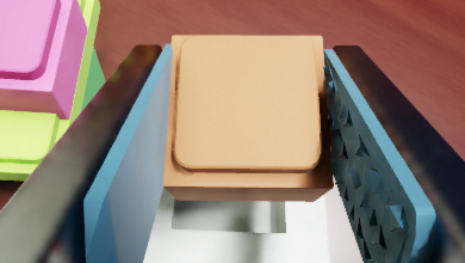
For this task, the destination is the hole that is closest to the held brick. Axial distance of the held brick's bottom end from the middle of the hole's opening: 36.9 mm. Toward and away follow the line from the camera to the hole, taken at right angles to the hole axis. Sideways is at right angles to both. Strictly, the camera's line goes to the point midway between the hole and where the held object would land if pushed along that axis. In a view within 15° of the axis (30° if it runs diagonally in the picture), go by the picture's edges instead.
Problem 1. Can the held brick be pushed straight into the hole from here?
Not yet. Tilt the held brick's tail end 5° right and 7° away from the camera, pivoting on its leading end. Then guide it straight in.
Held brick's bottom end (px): x=245, y=133
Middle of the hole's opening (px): x=230, y=174
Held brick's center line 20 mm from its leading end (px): x=246, y=104
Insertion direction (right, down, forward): [-0.11, 0.43, 0.90]
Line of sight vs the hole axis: 16°
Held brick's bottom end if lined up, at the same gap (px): x=248, y=134
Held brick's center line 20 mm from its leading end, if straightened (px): x=260, y=97
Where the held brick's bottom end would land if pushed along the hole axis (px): x=228, y=173
